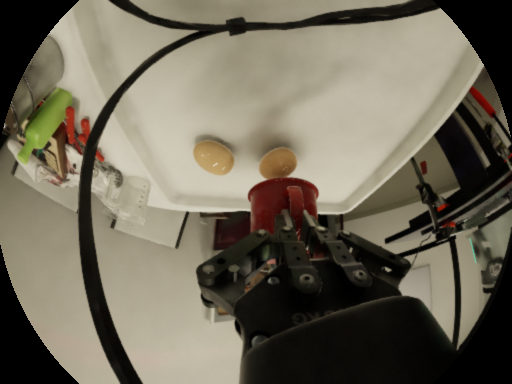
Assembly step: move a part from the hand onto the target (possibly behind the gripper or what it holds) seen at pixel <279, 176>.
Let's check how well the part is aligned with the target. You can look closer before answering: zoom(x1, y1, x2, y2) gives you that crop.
zoom(220, 130, 340, 250)
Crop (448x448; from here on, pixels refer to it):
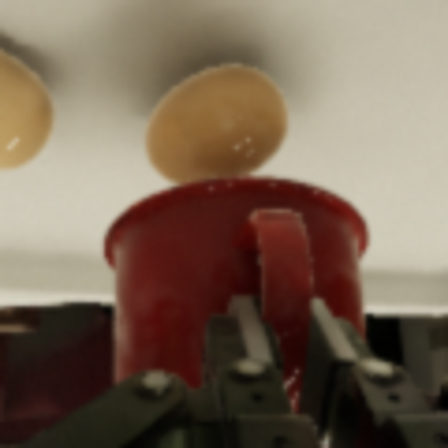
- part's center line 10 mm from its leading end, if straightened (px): [236, 270]
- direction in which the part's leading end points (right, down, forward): [0.02, -0.88, 0.48]
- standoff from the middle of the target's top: 31 mm
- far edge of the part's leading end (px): [236, 295]
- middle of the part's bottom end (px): [235, 244]

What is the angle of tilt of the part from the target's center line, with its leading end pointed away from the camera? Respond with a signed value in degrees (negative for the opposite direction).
1

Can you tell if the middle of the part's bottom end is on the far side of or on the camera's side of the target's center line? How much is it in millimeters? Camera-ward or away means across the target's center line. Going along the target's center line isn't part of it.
Can't tell exactly from this view: probably between 11 mm to the camera's side and 0 mm. I'd look again from closer, or from another side.
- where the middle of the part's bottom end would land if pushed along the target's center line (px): [231, 169]
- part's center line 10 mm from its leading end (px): [236, 269]
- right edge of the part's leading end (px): [363, 237]
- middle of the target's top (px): [223, 172]
